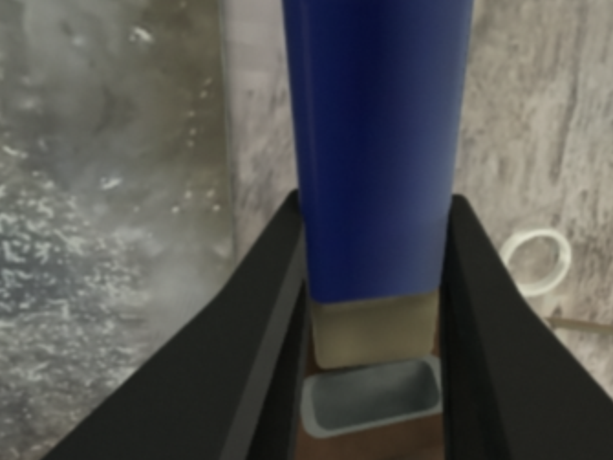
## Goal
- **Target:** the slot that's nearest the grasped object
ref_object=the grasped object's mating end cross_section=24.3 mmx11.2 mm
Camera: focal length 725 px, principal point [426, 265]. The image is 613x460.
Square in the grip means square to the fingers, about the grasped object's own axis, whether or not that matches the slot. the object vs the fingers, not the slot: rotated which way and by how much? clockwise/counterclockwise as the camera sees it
counterclockwise, 11°

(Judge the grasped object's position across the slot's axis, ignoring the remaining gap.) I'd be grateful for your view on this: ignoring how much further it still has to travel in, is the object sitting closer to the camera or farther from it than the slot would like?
farther

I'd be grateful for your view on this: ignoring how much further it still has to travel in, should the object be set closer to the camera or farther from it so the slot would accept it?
closer

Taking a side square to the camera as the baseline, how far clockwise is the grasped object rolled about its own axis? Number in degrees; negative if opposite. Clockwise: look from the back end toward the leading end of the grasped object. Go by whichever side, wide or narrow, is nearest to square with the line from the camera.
-11

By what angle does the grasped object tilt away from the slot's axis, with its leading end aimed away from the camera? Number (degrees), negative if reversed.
-1

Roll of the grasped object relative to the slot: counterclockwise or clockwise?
Clockwise

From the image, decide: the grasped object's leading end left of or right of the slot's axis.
Left

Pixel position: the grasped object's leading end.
[372, 344]

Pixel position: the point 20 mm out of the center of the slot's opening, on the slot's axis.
[377, 332]

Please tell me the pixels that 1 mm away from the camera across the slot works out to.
4.3

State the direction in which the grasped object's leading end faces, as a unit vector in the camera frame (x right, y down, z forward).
[-0.07, 0.69, 0.72]

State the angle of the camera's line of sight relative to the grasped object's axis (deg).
37 deg

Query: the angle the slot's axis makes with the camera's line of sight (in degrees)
33 deg

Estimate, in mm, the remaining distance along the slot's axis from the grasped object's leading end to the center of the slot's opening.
5.6 mm

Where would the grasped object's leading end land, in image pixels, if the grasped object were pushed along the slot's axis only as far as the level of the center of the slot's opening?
[372, 360]

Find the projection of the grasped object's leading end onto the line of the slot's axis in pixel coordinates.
[376, 377]

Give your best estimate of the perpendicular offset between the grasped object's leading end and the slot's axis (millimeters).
7.9 mm
